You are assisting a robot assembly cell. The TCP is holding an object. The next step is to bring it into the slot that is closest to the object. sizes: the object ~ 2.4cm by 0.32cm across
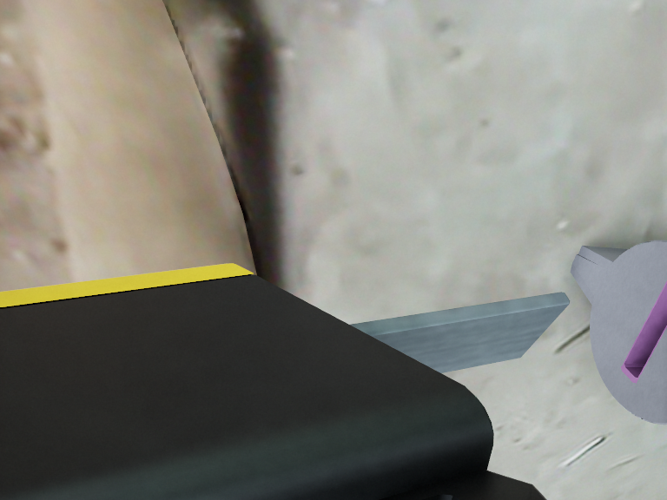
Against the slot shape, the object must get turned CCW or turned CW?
CCW
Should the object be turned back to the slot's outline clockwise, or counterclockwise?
counterclockwise
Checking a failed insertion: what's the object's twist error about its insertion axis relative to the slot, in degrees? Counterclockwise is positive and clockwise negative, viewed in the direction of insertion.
-21°
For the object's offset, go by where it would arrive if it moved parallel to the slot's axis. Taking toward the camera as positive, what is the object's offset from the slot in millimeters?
3 mm
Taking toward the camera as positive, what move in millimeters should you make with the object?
-3 mm
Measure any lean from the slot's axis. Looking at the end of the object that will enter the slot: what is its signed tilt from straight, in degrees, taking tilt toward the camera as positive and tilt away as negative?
-2°
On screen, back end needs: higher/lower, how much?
Higher, 9°
